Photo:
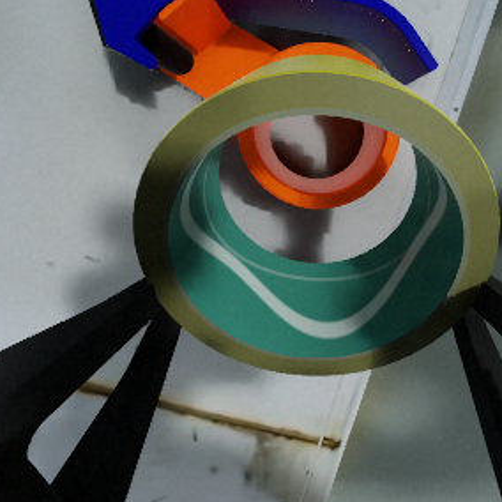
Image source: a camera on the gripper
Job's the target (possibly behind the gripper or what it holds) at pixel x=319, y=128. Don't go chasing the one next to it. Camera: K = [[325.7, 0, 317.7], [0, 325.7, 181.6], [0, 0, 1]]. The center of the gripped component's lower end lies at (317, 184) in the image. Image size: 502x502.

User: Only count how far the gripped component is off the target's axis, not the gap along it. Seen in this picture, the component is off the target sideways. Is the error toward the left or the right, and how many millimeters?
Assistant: Toward the left, 1.6 mm
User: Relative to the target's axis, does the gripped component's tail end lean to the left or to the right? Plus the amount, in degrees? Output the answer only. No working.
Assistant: Left, 2°
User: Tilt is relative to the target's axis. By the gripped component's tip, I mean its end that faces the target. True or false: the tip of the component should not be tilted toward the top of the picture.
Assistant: True
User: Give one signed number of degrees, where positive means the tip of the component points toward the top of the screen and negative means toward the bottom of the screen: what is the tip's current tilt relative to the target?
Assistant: 18
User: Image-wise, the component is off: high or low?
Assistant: Low
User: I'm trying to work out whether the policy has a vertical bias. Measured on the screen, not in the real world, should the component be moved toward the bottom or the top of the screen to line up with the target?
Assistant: Top
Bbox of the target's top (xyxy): [237, 42, 400, 208]
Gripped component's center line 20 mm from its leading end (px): (316, 210)
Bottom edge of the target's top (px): (319, 209)
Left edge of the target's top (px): (236, 128)
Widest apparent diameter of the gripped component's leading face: 246 px
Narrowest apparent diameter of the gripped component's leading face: 224 px
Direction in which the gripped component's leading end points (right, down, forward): [0.01, -0.42, 0.91]
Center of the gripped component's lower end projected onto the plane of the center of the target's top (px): (316, 178)
